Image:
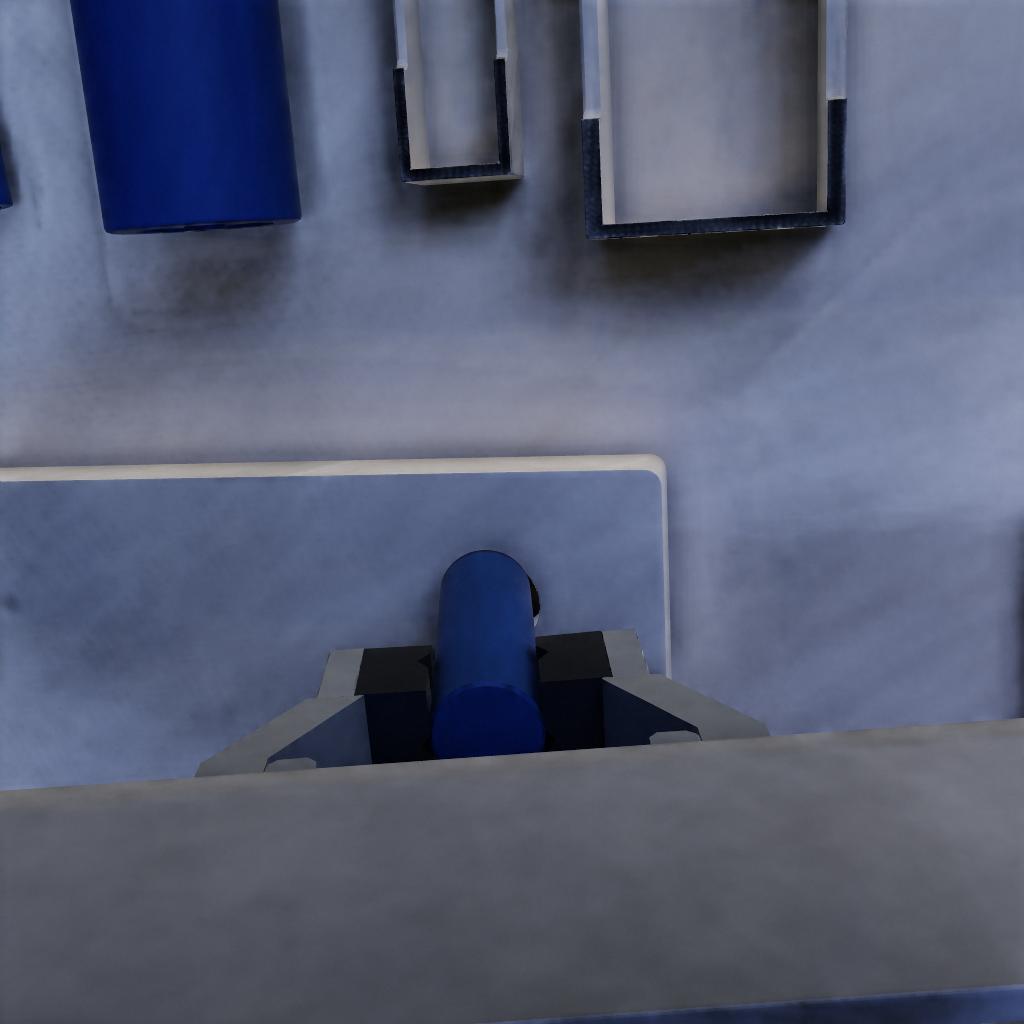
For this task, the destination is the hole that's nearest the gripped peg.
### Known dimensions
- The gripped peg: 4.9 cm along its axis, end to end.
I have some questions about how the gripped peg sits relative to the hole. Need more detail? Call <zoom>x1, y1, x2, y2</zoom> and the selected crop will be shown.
<zoom>300, 440, 590, 730</zoom>
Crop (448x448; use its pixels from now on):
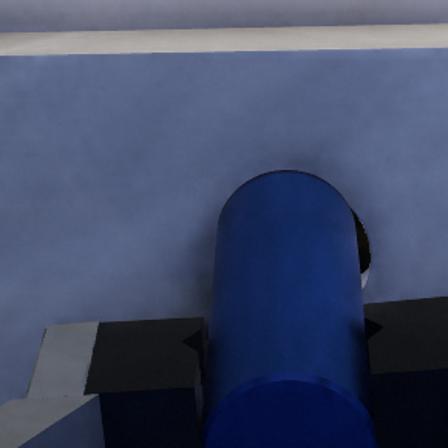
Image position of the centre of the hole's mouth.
(296, 254)
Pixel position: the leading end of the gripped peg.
(286, 233)
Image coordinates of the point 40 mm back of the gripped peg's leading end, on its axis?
(288, 404)
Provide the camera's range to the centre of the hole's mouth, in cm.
20.3 cm
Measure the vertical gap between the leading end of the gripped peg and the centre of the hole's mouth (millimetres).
5.5 mm
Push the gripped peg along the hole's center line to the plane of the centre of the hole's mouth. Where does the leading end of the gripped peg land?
(296, 218)
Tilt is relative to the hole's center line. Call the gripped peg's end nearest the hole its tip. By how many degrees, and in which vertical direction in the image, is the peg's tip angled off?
5° up
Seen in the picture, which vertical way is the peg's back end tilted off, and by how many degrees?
Down, 5°
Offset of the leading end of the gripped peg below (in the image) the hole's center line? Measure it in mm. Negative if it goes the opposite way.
-4.4
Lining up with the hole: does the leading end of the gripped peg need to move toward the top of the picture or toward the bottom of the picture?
Down
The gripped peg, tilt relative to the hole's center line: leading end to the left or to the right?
Left
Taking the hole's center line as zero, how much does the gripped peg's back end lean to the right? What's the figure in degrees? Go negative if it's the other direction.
12
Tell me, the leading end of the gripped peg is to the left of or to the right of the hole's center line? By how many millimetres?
0.0 mm
